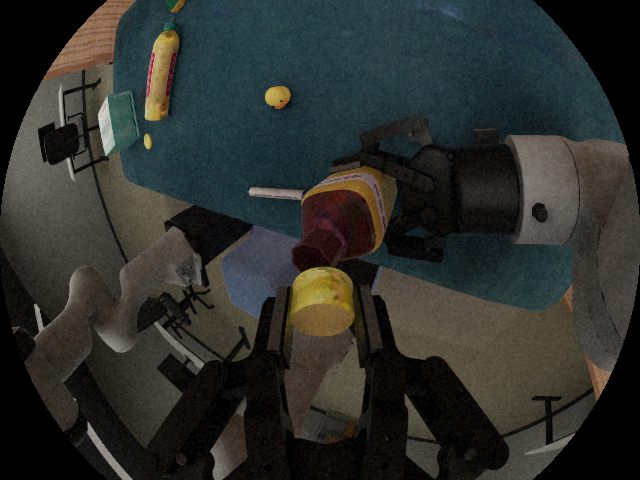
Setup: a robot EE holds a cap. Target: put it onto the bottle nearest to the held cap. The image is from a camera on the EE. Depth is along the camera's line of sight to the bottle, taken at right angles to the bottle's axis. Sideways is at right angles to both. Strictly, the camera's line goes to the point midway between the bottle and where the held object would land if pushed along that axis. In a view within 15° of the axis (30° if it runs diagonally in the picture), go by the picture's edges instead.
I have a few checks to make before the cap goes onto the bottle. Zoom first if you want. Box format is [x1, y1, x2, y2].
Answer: [260, 210, 410, 360]
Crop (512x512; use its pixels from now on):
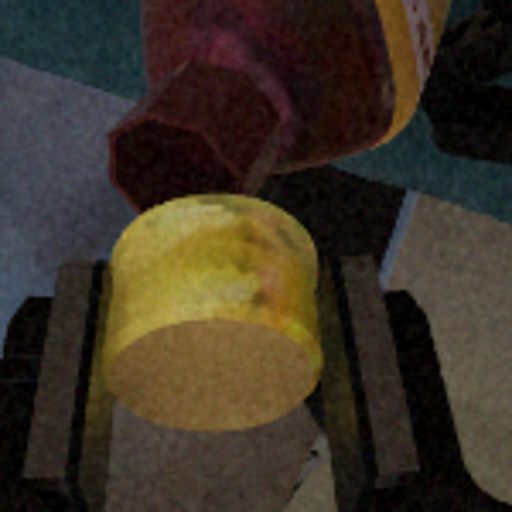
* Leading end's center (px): x=214, y=268
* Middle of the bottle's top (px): x=173, y=180
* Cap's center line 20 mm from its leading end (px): x=215, y=366
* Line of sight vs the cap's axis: 45 deg
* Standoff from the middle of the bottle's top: 12.5 mm
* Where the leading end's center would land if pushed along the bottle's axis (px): x=242, y=221
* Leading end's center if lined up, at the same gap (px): x=139, y=224

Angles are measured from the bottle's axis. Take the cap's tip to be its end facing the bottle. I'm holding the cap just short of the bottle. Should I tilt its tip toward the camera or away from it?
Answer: Toward the camera.

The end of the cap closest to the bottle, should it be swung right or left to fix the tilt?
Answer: It should be swung right.

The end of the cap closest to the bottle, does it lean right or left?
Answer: It leans left.

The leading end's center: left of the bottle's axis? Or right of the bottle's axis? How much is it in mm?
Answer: Right, 14.0 mm

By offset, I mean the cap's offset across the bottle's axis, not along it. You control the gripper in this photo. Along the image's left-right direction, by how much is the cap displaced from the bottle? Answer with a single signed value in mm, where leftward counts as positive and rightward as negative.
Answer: -14.0 mm
